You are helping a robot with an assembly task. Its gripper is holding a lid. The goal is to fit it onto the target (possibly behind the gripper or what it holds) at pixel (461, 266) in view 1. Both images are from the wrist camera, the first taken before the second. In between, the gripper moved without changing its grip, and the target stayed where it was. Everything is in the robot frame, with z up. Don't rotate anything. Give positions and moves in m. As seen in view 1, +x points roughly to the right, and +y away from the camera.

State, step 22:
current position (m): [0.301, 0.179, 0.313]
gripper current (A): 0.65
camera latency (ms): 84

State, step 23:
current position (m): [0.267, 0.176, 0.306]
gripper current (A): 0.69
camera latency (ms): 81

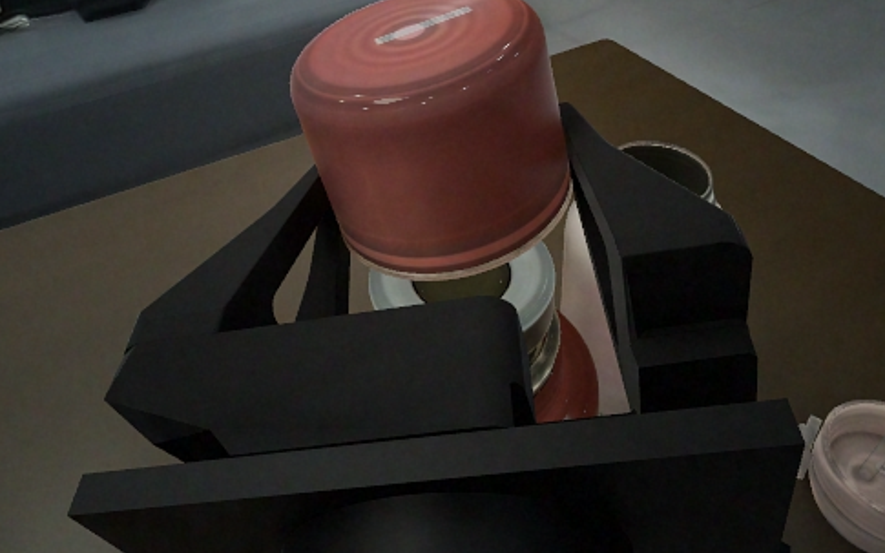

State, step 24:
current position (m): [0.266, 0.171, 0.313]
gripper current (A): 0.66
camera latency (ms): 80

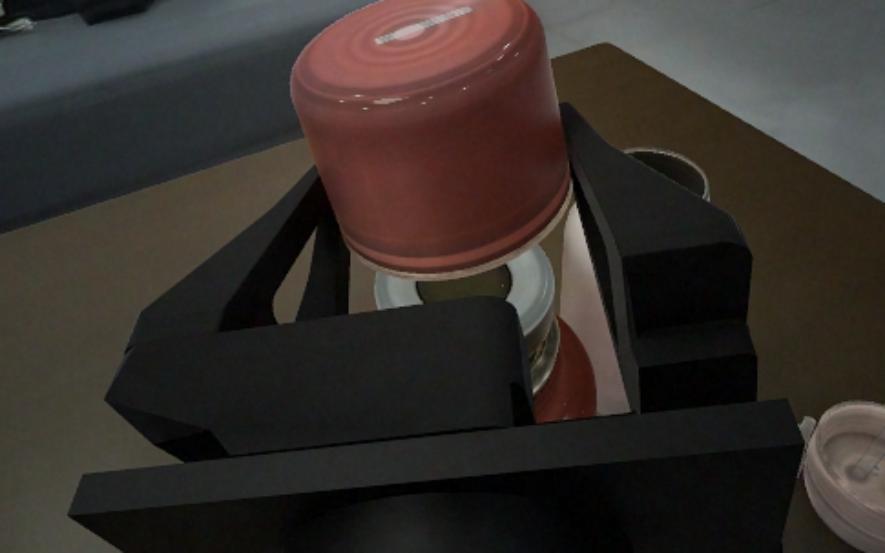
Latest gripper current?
0.66 A
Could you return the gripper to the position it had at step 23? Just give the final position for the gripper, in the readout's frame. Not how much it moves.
[0.267, 0.176, 0.306]
